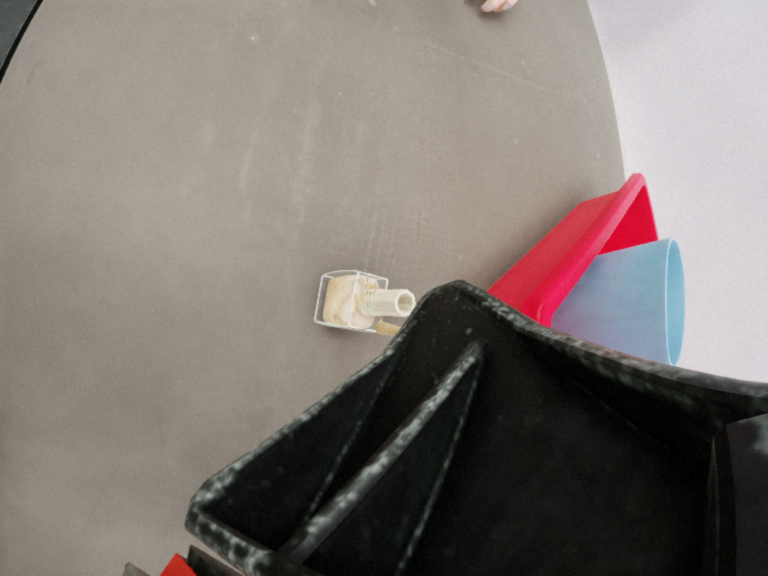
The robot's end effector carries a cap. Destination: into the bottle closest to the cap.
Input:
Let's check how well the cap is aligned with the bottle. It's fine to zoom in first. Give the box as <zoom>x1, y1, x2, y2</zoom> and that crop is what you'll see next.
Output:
<zoom>260, 220, 430, 390</zoom>
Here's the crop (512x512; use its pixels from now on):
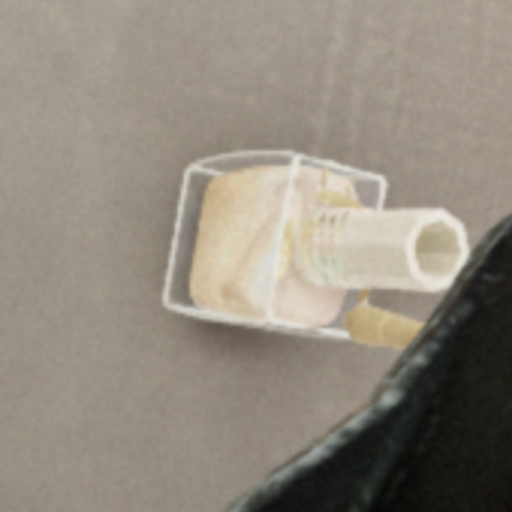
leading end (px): (349, 321)
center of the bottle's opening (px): (437, 250)
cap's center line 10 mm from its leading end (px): (394, 330)
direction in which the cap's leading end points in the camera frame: [-0.51, -0.02, 0.86]
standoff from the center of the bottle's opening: 0.92 cm
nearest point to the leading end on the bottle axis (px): (482, 251)
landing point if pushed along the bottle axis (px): (307, 316)
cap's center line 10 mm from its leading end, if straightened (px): (400, 327)
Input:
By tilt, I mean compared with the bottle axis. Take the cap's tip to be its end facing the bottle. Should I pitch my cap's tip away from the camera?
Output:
No.
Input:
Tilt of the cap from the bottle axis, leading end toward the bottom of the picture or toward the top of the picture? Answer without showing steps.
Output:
up
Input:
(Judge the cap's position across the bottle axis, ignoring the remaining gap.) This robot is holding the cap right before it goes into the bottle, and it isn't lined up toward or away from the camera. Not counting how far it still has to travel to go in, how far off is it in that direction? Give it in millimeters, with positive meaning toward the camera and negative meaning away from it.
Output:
+20.1 mm
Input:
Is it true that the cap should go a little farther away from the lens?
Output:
Yes
